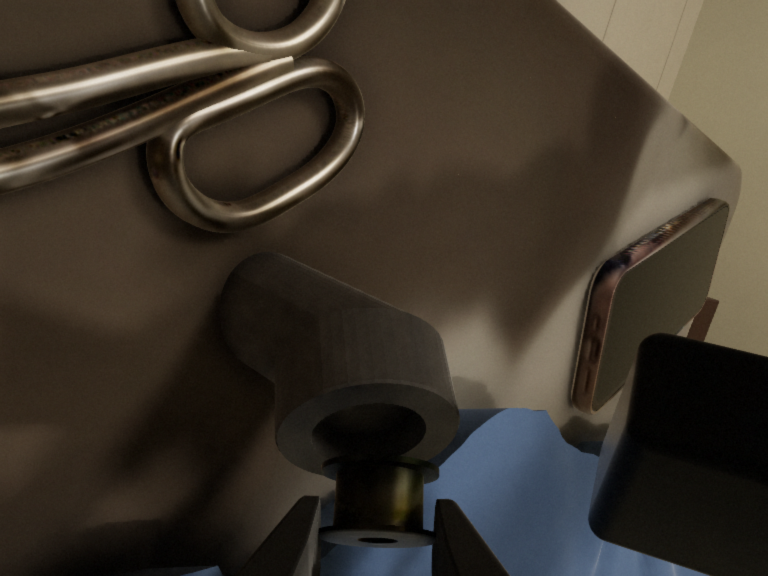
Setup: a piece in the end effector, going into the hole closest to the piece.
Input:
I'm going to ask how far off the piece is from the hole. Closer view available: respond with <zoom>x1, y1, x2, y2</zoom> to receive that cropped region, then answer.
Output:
<zoom>170, 236, 510, 576</zoom>
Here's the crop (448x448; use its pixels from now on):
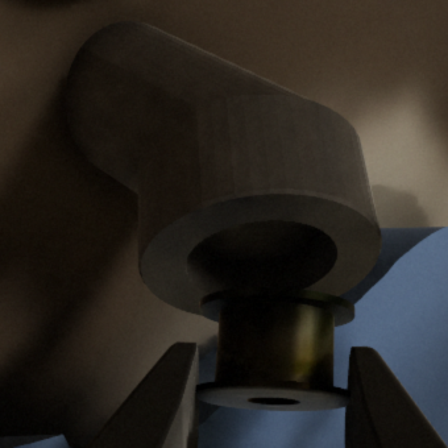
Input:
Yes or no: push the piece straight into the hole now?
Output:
No. Tilt the piece's rear end 9° right and 14° to the near side, pivoting on its leading end. Move the piece 1.4 mm left and 7.5 mm to the far side. Then guide it straight in.
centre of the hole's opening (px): x=262, y=262
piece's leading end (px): x=277, y=306
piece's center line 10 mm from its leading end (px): x=274, y=386
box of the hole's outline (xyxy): [185, 220, 337, 299]
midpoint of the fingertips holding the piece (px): x=273, y=382
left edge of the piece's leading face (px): x=199, y=304
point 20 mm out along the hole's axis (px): x=276, y=397
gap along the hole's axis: 11.1 mm
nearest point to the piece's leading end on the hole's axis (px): x=269, y=333
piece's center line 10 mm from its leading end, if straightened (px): x=285, y=380
